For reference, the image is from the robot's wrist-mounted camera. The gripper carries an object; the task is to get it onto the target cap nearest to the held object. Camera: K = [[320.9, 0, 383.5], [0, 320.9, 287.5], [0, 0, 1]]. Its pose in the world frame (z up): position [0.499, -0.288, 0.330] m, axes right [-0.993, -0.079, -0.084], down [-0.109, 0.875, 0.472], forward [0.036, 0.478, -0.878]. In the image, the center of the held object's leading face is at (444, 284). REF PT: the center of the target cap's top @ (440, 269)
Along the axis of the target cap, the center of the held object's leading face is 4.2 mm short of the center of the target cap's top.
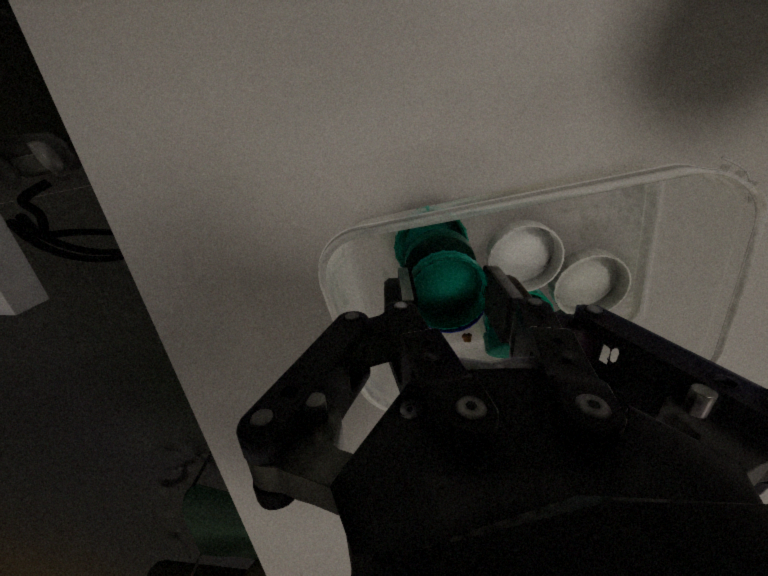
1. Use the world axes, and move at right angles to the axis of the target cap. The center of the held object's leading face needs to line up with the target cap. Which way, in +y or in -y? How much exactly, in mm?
-y, 6.4 mm
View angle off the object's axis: 28.1°

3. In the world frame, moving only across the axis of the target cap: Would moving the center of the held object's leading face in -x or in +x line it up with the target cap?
+x
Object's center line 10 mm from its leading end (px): (447, 293)

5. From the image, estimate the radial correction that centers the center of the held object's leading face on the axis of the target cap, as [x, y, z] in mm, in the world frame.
[2.9, -6.4, 0.0]
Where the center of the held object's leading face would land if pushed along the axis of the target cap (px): (443, 281)

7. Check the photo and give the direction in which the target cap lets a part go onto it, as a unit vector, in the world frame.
[0.00, 0.00, -1.00]
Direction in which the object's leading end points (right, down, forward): [0.00, -0.45, 0.89]

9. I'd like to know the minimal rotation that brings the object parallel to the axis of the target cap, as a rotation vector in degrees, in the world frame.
[-2, 5, 0]

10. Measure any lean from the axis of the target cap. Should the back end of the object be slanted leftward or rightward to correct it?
It should be slanted leftward.

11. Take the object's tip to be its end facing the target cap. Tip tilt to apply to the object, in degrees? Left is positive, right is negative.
-4.9°

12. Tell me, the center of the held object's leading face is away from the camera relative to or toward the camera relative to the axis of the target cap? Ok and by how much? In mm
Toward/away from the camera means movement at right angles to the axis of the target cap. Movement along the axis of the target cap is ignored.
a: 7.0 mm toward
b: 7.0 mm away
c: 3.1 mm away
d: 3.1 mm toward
b

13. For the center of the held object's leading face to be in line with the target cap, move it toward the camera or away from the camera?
Toward

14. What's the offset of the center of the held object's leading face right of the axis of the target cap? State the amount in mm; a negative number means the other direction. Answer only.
0.7
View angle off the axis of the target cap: 25.4°

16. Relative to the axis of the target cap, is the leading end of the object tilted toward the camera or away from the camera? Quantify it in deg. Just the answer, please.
Away, 0.4°

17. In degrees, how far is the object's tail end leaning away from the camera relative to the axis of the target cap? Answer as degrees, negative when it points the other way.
-0.4
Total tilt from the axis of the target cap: 5.0°
